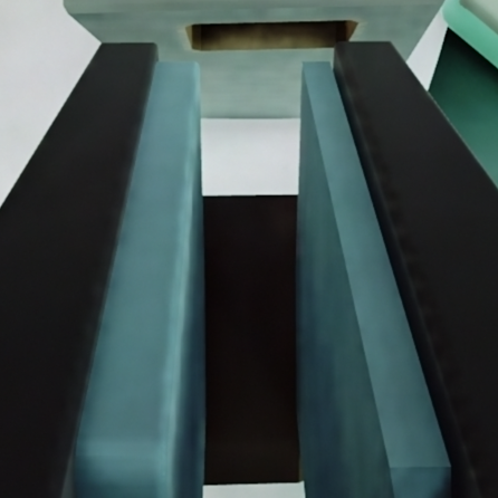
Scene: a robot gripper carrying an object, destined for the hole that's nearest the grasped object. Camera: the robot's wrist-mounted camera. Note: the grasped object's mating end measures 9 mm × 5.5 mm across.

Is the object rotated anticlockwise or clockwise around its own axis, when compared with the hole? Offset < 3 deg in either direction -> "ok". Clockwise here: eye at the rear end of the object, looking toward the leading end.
Clockwise
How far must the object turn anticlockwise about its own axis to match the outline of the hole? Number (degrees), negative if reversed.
+7
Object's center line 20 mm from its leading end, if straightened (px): [249, 440]
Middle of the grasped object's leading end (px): [247, 194]
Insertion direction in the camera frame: [-0.01, -1.00, 0.06]
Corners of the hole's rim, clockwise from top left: [175, 24], [359, 19], [352, 47], [193, 51]
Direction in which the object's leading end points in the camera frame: [-0.01, -1.00, 0.04]
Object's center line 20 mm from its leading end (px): [250, 438]
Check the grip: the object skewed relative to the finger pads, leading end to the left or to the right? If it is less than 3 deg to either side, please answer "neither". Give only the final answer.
neither
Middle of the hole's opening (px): [269, 36]
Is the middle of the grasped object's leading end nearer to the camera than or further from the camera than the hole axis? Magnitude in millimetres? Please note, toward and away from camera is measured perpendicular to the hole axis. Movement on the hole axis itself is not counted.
0 mm
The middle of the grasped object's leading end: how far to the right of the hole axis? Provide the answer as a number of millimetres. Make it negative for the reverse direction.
-2
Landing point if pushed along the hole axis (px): [245, 36]
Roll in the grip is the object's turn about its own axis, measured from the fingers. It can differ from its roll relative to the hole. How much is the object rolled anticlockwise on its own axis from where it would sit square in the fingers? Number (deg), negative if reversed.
-2
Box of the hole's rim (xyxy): [175, 19, 359, 51]
